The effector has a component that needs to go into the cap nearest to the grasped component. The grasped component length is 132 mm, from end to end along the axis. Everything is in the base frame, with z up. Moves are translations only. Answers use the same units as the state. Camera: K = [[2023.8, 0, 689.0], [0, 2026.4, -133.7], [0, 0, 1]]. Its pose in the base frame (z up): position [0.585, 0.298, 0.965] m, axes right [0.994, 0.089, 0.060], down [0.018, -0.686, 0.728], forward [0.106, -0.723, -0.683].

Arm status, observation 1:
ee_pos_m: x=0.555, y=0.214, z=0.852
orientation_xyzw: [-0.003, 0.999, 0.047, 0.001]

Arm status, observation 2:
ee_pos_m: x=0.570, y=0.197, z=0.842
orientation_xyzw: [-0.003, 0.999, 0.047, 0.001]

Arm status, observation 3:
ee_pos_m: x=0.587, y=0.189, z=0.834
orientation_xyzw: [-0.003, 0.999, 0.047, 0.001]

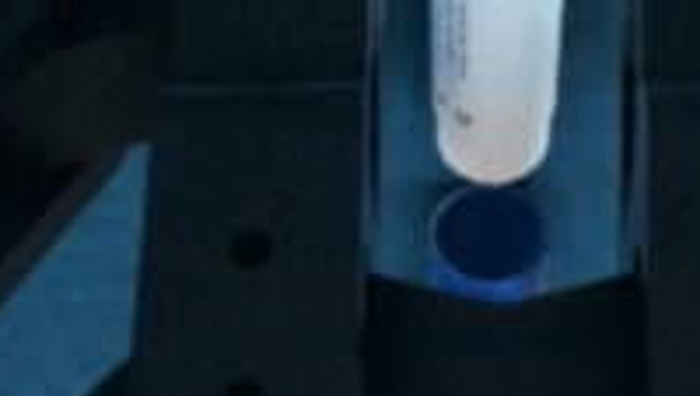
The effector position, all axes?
x=0.587, y=0.189, z=0.834
